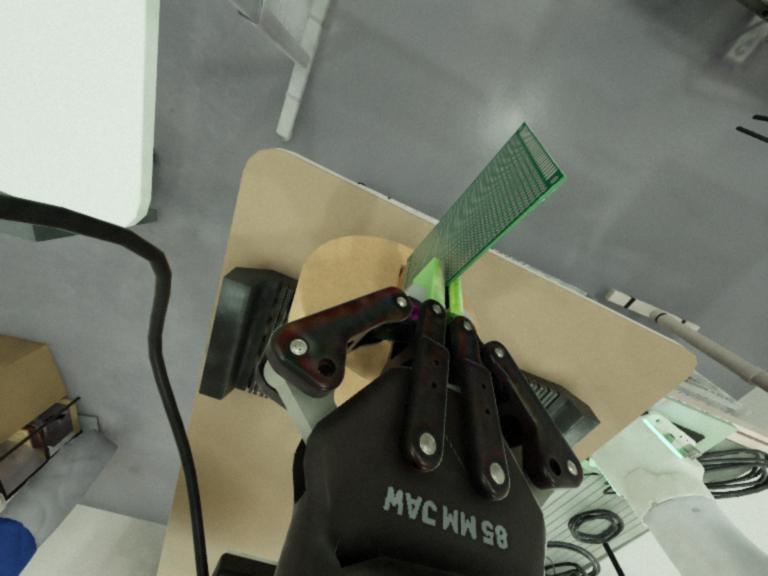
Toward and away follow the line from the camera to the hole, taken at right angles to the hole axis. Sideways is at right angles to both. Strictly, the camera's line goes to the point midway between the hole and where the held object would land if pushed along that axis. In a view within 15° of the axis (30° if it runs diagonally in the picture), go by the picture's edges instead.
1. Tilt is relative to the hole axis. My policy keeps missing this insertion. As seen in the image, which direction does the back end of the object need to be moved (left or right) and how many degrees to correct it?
Left, 8 degrees

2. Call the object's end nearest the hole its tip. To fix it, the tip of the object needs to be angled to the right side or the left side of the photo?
It needs to be angled to the right side.

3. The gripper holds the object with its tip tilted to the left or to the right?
The tip is tilted to the left.

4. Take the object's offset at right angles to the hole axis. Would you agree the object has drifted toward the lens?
No
